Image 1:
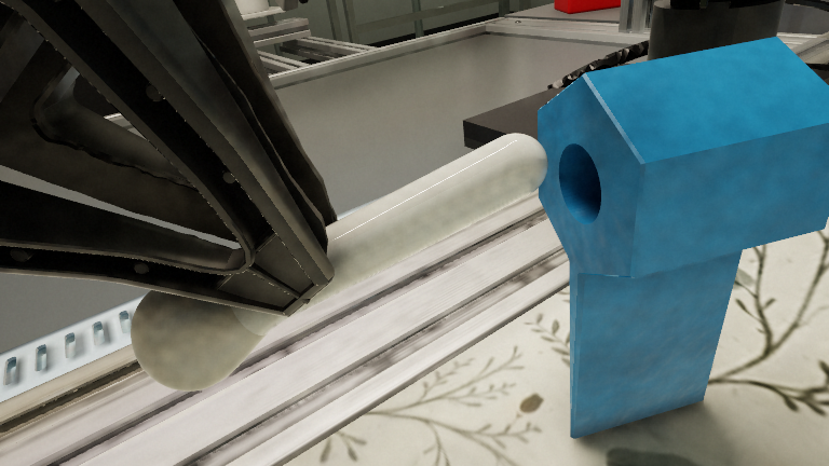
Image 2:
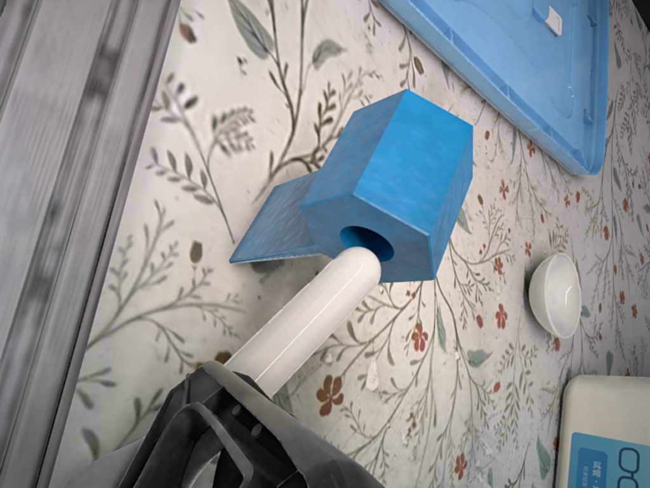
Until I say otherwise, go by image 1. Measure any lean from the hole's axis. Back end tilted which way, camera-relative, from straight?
Away from the camera.
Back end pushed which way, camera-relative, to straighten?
Toward the camera.
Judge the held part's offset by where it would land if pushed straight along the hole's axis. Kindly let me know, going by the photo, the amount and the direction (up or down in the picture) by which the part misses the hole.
Up, 8 mm
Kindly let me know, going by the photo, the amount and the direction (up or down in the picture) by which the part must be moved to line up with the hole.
Down, 8 mm
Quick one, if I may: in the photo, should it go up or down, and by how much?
Down, 8 mm
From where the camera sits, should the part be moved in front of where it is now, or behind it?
behind
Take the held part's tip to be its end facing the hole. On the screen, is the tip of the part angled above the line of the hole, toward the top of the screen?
Yes
